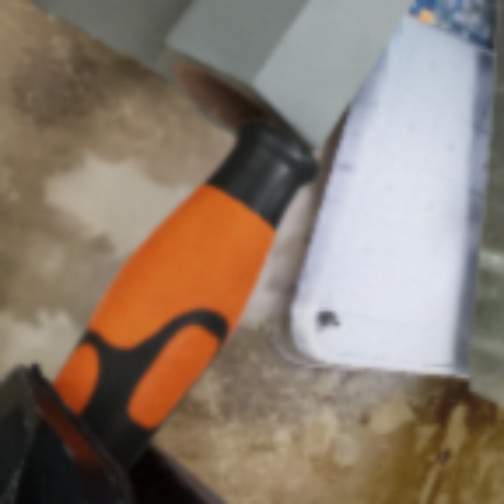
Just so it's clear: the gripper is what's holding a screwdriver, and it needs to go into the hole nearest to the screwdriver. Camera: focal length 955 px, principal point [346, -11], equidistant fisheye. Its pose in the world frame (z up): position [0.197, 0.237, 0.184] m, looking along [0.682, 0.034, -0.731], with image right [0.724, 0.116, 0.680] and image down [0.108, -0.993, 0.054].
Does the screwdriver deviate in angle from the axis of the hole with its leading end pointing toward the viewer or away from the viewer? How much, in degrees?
1.0 deg toward
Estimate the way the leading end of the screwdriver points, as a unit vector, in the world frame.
[0.57, 0.82, 0.02]
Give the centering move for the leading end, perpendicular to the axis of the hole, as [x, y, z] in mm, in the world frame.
[-1.7, 1.2, -15.1]
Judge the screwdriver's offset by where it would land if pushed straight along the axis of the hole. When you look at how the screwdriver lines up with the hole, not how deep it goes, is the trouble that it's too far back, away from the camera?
No
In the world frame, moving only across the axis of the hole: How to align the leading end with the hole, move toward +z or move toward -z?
-z
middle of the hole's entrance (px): [231, 108]
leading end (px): [285, 140]
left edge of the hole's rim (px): [179, 72]
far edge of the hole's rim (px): [224, 122]
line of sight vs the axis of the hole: 75.0 deg
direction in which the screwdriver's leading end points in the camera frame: [0.52, -0.75, 0.40]
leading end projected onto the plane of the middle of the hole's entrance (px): [292, 128]
